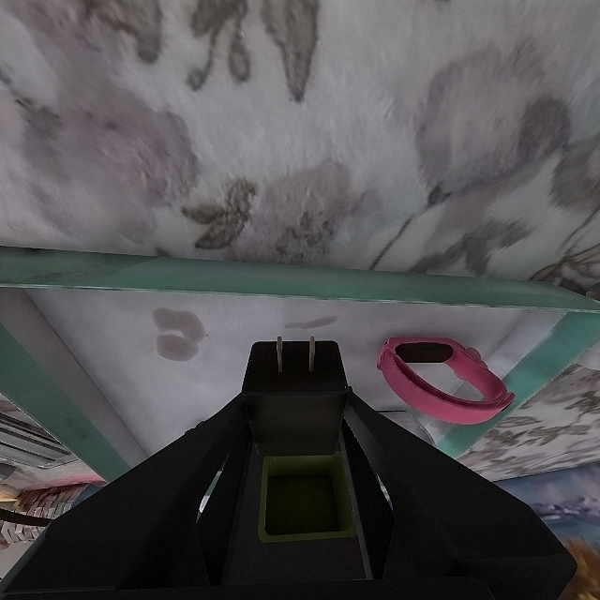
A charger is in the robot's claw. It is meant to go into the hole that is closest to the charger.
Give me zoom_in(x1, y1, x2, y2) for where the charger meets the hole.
zoom_in(140, 250, 490, 600)
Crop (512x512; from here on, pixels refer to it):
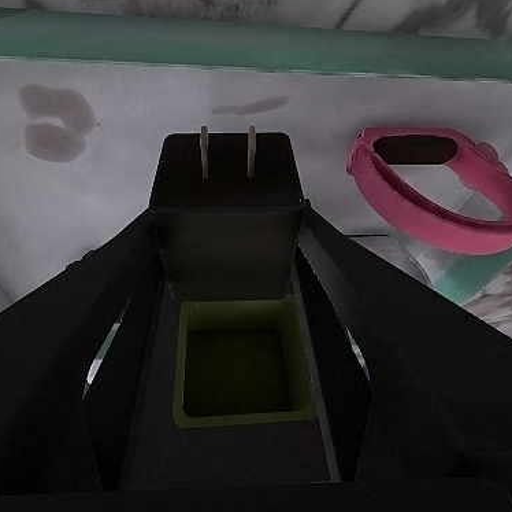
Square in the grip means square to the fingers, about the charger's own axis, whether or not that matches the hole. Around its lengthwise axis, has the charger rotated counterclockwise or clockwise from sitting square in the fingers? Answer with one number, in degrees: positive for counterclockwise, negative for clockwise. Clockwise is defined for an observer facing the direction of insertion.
-0.4
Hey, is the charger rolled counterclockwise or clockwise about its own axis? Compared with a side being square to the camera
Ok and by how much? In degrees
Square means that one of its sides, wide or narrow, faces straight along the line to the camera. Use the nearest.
clockwise, 1.0 degrees
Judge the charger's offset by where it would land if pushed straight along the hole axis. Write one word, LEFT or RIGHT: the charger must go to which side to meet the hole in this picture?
RIGHT
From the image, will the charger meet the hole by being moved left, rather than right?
No
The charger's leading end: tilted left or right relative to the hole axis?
right
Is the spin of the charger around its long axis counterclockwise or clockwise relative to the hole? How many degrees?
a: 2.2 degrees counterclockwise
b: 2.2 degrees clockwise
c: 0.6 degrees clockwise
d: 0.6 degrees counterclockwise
b
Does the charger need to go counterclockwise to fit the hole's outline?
Yes
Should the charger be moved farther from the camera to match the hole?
No
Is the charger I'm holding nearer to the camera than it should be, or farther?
It's farther than it should be.
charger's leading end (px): (228, 257)
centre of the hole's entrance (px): (244, 351)
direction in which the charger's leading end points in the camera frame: [0.00, 0.84, 0.54]
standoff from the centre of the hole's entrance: 23 mm
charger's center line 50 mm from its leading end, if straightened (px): (244, 173)
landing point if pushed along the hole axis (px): (223, 284)
